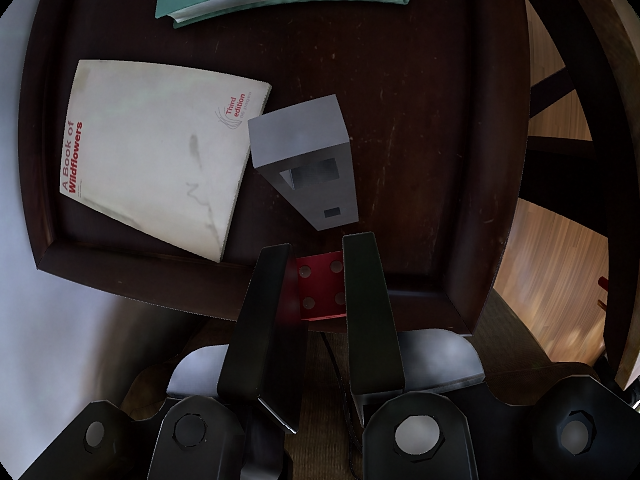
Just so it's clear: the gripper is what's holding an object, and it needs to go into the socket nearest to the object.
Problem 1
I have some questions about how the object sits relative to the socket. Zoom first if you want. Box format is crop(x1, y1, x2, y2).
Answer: crop(160, 90, 440, 370)
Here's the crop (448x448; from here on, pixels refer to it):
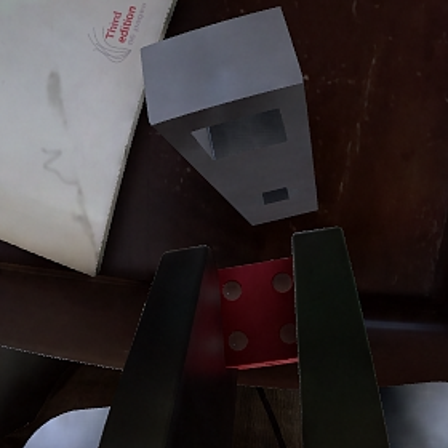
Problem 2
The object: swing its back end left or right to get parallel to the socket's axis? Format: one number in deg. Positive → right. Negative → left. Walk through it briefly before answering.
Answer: Leading end at (261, 274)
10 mm back along its center line: (269, 334)
If it were straight, that would be at (274, 333)
The difference has a component of 4.7 px left
At about 6.22 px/mm, that's 4.7 / 6.22 = 0.8 mm
Its back end leans asin(0.8 / 10) = 5° that way, so its leading end points right
Final answer: 5
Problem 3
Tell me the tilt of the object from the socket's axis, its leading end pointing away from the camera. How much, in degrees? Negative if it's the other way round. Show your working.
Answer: If it were straight, the object would be seen about 85° from end-on
It's seen about 76° from end-on
Its back end leans 85 - 76 = 9° toward the camera, so its leading end points away from the camera
Final answer: 9
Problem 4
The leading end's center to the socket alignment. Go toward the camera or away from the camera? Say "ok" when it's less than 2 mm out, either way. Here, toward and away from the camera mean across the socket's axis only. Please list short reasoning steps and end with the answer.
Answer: Leading end at (261, 274), socket at (243, 136)
Gap along the axis ≈ 26.1 mm
Pushed straight in, it lands at (230, 130)
Its miss has a component of 8.9 px toward the camera
Scale that way ≈ 2.22 px/mm
Offset = 8.9 / 2.22 = 4.0 mm
Final answer: Away
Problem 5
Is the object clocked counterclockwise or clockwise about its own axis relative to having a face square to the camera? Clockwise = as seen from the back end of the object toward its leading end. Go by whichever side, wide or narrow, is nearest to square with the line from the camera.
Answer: Counterclockwise
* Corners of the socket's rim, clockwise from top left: (190, 132), (279, 107), (288, 141), (213, 160)
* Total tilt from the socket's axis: 10 degrees
